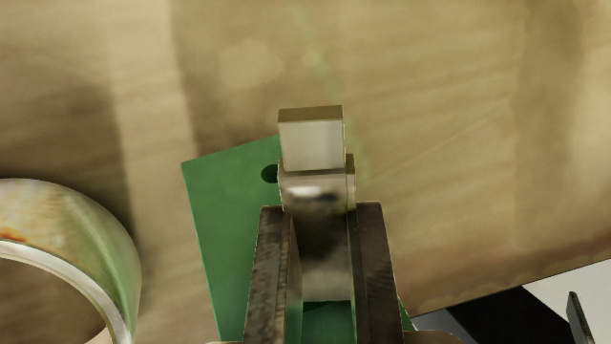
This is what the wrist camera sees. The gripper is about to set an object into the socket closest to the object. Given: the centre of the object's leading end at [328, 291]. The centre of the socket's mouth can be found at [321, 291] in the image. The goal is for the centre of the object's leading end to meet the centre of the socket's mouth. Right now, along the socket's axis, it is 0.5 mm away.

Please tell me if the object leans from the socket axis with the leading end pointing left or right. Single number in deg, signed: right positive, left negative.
0

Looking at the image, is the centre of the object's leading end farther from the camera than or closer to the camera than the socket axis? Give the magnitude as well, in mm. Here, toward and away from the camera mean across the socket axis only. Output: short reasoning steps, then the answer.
Leading end at [328, 291], socket at [321, 291]
Gap along the axis ≈ 0.5 mm
Pushed straight in, it lands at [328, 292]
Its miss has a component of 2.0 px closer to the camera
Scale that way ≈ 3.51 px/mm
Offset = 2.0 / 3.51 = 0.6 mm
Answer: 0.6 mm closer

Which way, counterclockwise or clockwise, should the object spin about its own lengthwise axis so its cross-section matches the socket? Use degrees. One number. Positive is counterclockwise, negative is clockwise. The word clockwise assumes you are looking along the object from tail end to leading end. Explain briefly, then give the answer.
Across its leading end, its midline runs from [298, 292] to [357, 290]
Matched to the socket, that would run from [300, 301] to [355, 282]
So it's rolled about 19° clockwise
Answer: +19

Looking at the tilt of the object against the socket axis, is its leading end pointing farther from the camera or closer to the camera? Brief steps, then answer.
If it were straight, the object would be seen about 27° from end-on
It's seen about 34° from end-on
Its tail end leans 34 - 27 = 7° farther from the camera, so its leading end points closer to the camera
Answer: Closer

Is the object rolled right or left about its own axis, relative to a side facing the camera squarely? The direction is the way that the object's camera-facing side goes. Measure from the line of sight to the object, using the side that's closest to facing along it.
Left
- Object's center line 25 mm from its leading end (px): [321, 227]
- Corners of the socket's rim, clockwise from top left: [286, 288], [344, 267], [357, 294], [296, 316]
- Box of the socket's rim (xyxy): [286, 267, 357, 316]
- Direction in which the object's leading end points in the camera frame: [0.09, 0.75, 0.66]
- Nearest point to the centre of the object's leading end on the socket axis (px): [321, 290]
